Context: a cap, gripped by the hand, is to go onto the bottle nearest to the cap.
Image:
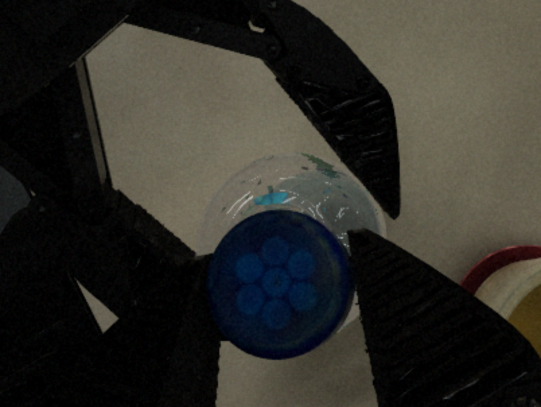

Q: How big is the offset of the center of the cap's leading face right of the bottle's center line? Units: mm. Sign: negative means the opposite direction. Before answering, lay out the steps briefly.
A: Leading end at [288, 282], bottle at [270, 252]
Gap along the axis ≈ 14.5 mm
Pushed straight on, it lands at [295, 277]
Its miss has a component of 25.8 px right
Scale that way ≈ 3.87 px/mm
Offset = 25.8 / 3.87 = 6.7 mm
Answer: 6.7
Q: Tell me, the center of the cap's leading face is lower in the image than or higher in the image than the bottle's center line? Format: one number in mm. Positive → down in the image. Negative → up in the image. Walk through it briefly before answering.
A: Leading end at [288, 282], bottle at [270, 252]
Gap along the axis ≈ 14.5 mm
Pushed straight on, it lands at [295, 277]
Its miss has a component of 24.8 px down in the image
Scale that way ≈ 4.01 px/mm
Offset = 24.8 / 4.01 = 6.2 mm
Answer: 6.2
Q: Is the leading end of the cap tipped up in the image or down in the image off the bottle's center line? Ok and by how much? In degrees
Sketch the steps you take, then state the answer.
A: Leading end at [288, 282]
10 mm back along its center line: [281, 282]
If it were straight, that would be at [281, 287]
The difference has a component of 4.7 px up in the image
At about 4.79 px/mm, that's 4.7 / 4.79 = 1.0 mm
Its rear end leans asin(1.0 / 10) = 6° that way, so its leading end points down in the image
Answer: 6° down
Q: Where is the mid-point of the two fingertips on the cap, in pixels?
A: [283, 249]
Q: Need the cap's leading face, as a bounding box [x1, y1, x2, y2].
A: [222, 215, 355, 354]
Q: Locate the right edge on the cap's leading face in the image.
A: [355, 283]
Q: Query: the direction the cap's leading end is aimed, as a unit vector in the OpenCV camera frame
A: [0.09, 0.27, 0.96]
